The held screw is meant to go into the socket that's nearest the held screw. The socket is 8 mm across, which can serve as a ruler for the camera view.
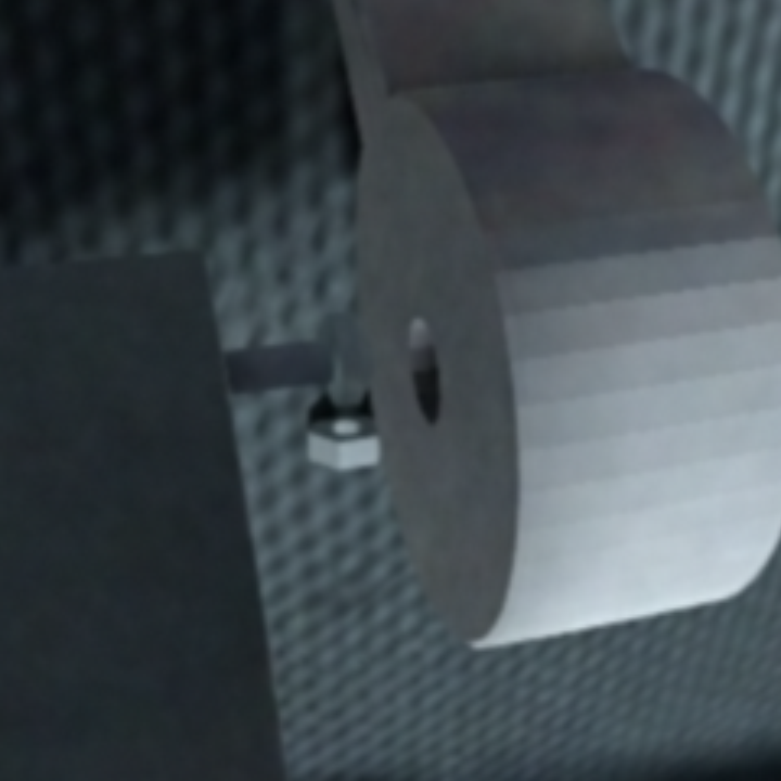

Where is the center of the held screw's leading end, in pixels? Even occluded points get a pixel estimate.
[368, 355]
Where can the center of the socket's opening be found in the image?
[424, 371]
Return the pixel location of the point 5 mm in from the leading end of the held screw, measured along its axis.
[298, 364]
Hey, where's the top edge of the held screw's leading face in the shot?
[361, 308]
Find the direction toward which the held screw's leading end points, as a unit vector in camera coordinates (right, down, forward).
[0.99, -0.12, -0.01]
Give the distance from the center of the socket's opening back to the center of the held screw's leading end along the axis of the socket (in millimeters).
4.7 mm
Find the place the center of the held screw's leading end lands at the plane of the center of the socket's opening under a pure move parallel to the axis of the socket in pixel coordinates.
[431, 346]
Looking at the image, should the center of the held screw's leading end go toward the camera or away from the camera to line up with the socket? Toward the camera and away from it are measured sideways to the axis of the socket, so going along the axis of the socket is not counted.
Away
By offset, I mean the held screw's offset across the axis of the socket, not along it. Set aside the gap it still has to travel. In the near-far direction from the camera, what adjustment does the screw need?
Move it farther from the camera.
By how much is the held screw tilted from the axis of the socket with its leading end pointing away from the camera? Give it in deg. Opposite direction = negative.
0
